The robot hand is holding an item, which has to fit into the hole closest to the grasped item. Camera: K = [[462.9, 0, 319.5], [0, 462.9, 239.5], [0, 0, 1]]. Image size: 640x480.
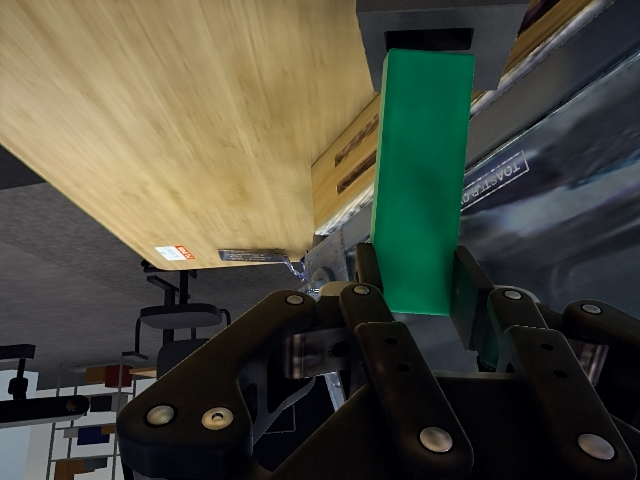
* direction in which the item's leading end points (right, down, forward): [0.07, -0.99, -0.09]

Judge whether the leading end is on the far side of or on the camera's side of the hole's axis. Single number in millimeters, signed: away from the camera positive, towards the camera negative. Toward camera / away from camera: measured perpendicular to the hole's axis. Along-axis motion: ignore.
-3.8

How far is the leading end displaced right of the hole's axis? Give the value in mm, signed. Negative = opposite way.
0.4
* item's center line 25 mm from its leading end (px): x=421, y=128
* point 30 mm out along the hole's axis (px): x=423, y=121
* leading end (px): x=428, y=56
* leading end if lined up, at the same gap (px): x=426, y=61

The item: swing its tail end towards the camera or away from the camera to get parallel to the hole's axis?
towards

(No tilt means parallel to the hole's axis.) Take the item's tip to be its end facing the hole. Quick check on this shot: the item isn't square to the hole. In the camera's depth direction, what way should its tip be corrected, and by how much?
Away from the camera, 10°
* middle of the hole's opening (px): x=427, y=40

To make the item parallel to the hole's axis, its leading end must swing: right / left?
left

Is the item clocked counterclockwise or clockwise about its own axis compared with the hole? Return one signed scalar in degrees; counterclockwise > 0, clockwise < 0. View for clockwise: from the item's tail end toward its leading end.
-13
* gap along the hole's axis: 7.8 mm
